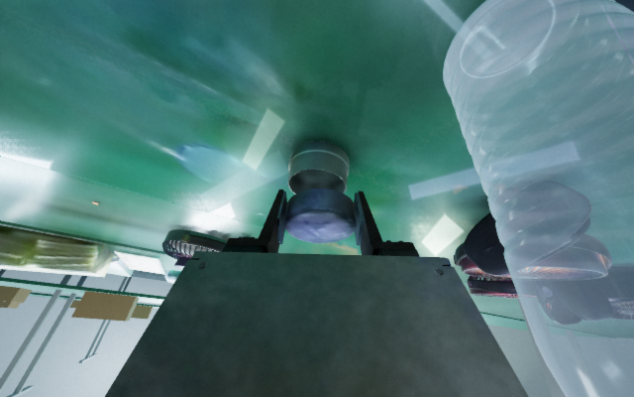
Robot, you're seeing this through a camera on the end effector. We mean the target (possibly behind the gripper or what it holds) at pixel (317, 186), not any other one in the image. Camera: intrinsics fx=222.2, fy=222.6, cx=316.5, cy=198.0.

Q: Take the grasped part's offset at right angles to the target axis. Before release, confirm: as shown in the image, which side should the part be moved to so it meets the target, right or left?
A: Left
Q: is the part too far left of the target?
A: no
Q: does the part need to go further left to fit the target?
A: yes
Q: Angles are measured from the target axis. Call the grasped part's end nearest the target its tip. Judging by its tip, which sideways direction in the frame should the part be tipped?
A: Right
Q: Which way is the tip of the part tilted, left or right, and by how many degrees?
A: Left, 3 degrees
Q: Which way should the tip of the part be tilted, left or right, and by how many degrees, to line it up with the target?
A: Right, 3 degrees
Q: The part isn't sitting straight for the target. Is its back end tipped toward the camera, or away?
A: Toward
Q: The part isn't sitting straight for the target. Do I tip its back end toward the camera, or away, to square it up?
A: Away
